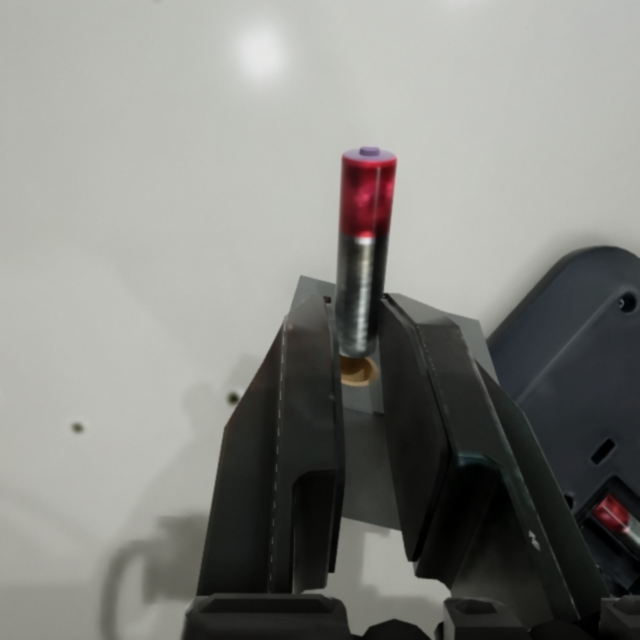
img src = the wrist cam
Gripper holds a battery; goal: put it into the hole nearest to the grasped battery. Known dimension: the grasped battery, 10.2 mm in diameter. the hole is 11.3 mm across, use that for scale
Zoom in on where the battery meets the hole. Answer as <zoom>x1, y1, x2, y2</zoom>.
<zoom>260, 200, 530, 470</zoom>
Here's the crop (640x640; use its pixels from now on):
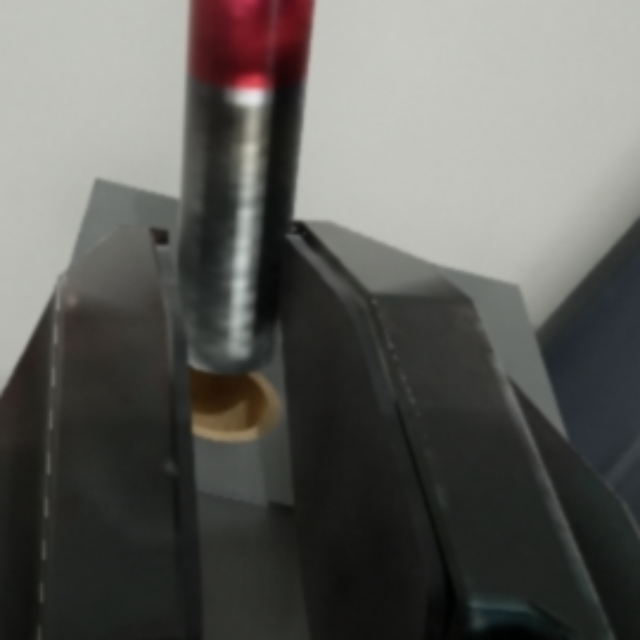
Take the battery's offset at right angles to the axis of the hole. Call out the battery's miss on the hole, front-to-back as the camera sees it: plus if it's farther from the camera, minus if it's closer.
+2 mm
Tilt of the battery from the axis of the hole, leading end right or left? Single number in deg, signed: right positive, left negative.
12
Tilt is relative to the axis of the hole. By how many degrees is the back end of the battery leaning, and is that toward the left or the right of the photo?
12°, toward the left.
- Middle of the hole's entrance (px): (212, 393)
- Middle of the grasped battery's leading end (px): (226, 349)
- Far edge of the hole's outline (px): (223, 361)
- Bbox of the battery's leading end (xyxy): [173, 319, 279, 381]
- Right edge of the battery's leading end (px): (279, 357)
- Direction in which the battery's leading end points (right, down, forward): [-0.02, 0.85, 0.53]
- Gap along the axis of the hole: 4 mm
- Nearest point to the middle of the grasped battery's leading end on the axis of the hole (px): (224, 358)
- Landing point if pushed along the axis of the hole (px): (214, 383)
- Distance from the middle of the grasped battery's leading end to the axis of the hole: 2 mm
